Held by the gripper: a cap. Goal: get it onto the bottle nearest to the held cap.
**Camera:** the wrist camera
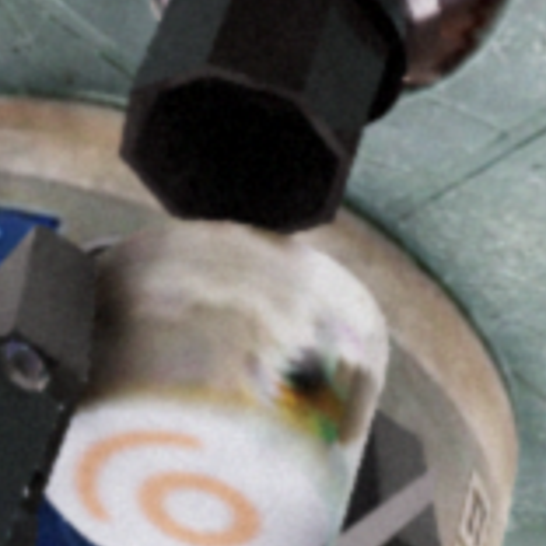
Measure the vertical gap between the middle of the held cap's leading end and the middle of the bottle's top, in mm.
23.1 mm

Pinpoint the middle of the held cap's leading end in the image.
(233, 329)

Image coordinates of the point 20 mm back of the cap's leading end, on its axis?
(184, 491)

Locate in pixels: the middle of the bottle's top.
(233, 158)

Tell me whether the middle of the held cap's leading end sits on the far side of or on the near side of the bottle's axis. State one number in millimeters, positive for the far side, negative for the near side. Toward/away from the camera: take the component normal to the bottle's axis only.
-1.8

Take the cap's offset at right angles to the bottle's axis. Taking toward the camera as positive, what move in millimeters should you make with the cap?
-1.8 mm

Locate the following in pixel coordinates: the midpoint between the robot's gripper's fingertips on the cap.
(186, 392)

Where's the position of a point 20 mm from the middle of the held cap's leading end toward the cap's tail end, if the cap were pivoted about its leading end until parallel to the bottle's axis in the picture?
(177, 490)

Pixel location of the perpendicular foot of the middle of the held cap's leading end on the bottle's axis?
(173, 320)

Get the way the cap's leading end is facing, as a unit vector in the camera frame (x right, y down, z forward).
[0.26, -0.78, 0.57]

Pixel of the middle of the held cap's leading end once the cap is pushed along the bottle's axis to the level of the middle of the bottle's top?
(289, 165)

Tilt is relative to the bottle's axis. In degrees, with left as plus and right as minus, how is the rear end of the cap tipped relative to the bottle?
-2°

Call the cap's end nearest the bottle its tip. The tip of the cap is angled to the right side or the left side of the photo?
It is angled to the left side.
